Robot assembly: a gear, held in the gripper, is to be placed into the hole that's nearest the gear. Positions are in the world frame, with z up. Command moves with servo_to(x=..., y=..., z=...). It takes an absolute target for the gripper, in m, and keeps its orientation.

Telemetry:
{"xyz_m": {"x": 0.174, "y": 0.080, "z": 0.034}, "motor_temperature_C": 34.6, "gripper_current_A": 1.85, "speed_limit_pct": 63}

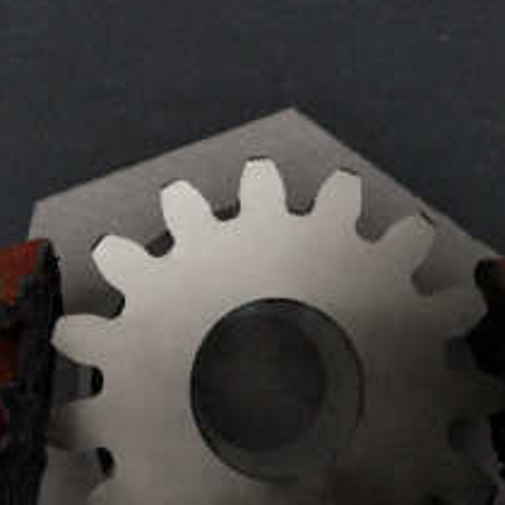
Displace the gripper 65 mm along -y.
servo_to(x=0.174, y=0.015, z=0.034)
